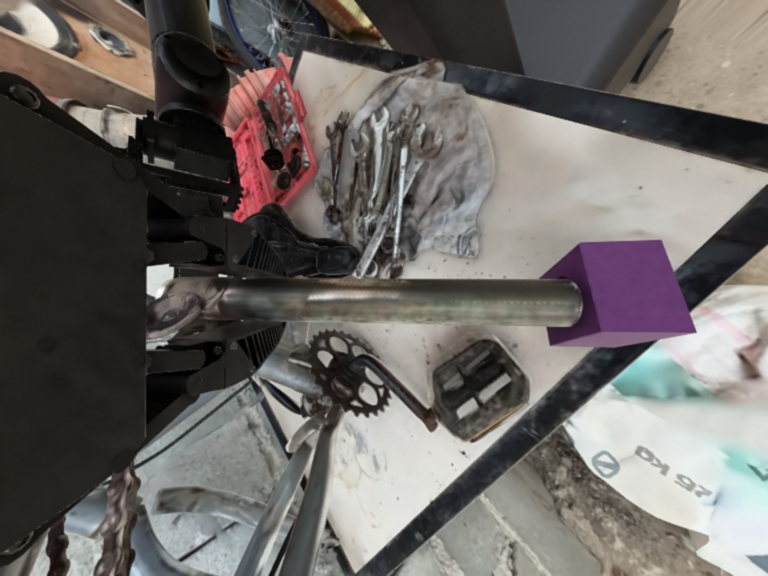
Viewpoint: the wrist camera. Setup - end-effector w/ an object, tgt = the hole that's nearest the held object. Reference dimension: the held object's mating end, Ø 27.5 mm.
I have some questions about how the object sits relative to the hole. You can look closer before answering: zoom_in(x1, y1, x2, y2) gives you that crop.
zoom_in(350, 200, 610, 460)
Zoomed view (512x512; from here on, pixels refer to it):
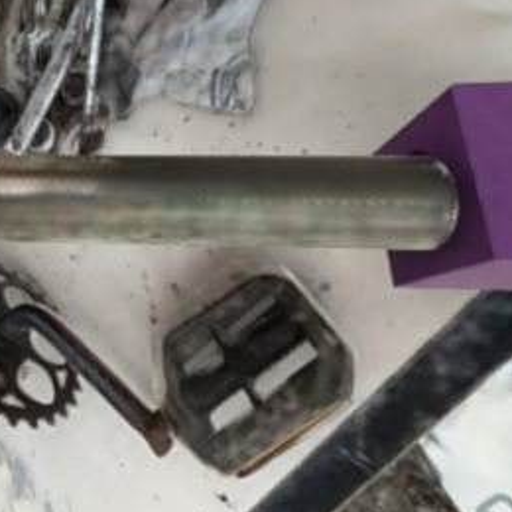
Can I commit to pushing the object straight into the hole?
No. Swing the object's rear end 2.7 degrees away from the viewer, pivoting on its leading end. Move the object 0.011 m away from the viewer. Then push it straight in.
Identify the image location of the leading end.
(426, 202)
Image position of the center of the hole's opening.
(418, 200)
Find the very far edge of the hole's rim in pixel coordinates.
(392, 200)
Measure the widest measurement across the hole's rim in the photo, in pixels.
102
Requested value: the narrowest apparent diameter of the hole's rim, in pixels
57
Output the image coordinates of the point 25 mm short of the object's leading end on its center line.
(338, 201)
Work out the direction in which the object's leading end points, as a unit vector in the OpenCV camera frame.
[1.00, 0.01, -0.09]
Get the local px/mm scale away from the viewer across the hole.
1.8
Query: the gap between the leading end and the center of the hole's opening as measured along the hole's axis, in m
0.003
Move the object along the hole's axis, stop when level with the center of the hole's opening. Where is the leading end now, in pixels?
(438, 202)
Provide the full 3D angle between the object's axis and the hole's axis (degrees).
2.8
